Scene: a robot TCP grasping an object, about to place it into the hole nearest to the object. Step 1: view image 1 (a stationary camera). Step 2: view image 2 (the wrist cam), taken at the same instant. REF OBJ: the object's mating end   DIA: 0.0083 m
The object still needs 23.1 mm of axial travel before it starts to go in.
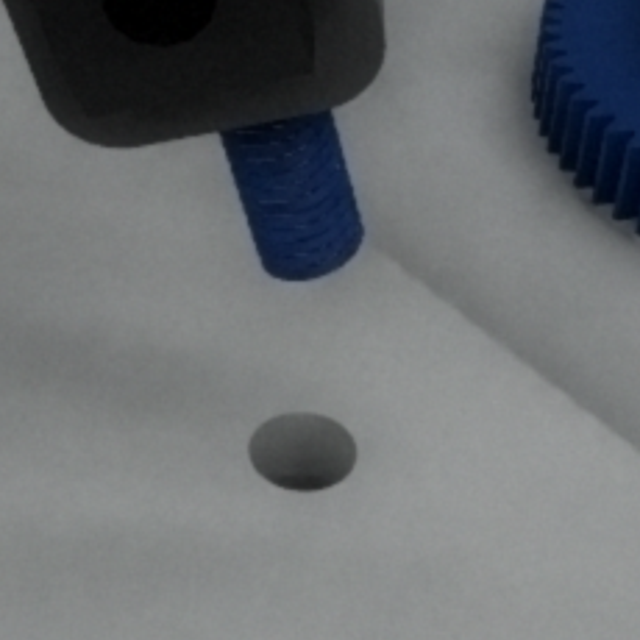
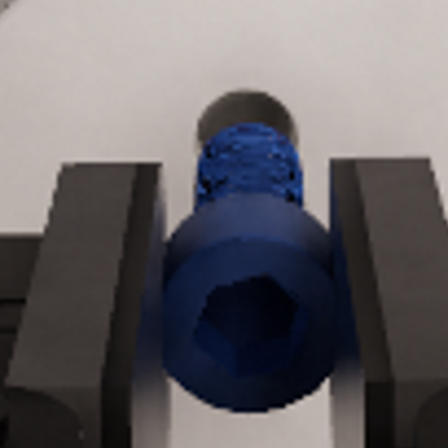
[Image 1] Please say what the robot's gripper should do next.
Tilt the object's back end 16° right, pivoting on its leading end. Then slide it straight in.
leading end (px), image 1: x=311, y=245
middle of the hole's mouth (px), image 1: x=302, y=449
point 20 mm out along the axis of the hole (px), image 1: x=312, y=275
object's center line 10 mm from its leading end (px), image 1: x=279, y=143
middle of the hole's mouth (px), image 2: x=246, y=141
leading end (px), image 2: x=248, y=170
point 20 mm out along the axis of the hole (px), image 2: x=248, y=164
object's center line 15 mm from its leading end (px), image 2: x=247, y=248
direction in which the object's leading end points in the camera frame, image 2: [-0.02, -0.25, 0.97]
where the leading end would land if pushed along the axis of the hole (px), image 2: x=246, y=143
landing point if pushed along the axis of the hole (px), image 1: x=300, y=449
